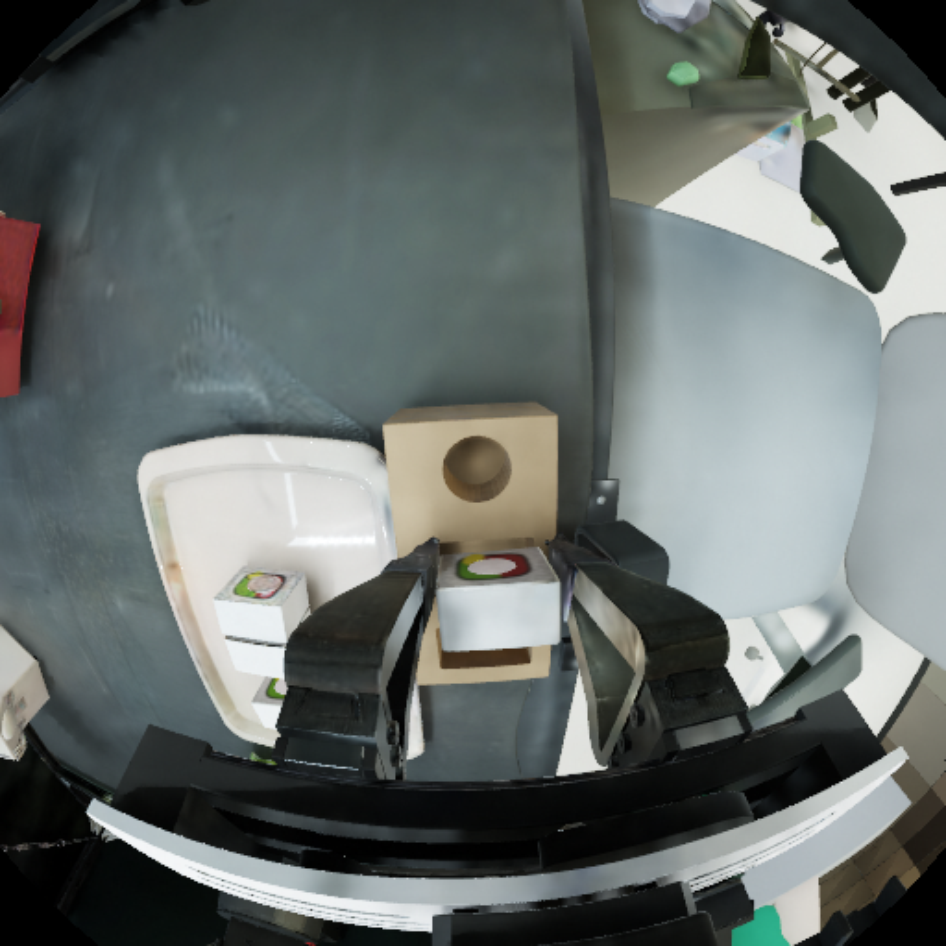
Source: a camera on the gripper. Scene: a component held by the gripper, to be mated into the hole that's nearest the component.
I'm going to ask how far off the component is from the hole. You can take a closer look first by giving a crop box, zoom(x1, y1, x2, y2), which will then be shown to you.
zoom(390, 480, 610, 700)
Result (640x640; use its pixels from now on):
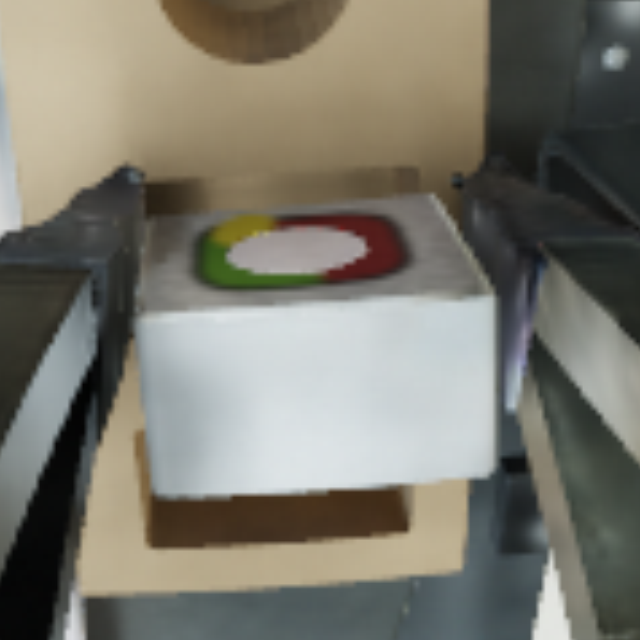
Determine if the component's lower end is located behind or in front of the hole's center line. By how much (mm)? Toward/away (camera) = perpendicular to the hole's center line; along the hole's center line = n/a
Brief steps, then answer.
Leading end at (296, 279), hole at (267, 257)
Gap along the axis ≈ 2.8 mm
Pushed straight in, it lands at (294, 268)
Its miss has a component of 15.1 px away from the viewer
Scale that way ≈ 6.55 px/mm
Offset = 15.1 / 6.55 = 2.3 mm
=> behind, 2.3 mm
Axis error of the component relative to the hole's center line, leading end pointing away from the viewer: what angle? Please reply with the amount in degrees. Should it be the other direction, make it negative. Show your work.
Leading end at (296, 279)
30 mm back along its center line: (313, 378)
If it were straight, that would be at (316, 415)
The difference has a component of 35.4 px toward the viewer
At about 7.38 px/mm, that's 35.4 / 7.38 = 4.8 mm
Its rear end leans asin(4.8 / 30) = 9° that way, so its leading end points away from the viewer
=> +9
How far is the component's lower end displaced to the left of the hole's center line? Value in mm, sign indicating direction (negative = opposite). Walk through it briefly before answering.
Leading end at (296, 279), hole at (267, 257)
Gap along the axis ≈ 2.8 mm
Pushed straight in, it lands at (294, 268)
Its miss has a component of 25.9 px to the right
Scale that way ≈ 7.61 px/mm
Offset = 25.9 / 7.61 = 3.4 mm
=> -3.4
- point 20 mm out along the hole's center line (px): (276, 339)
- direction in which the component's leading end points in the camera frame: [-0.02, -0.12, 0.99]
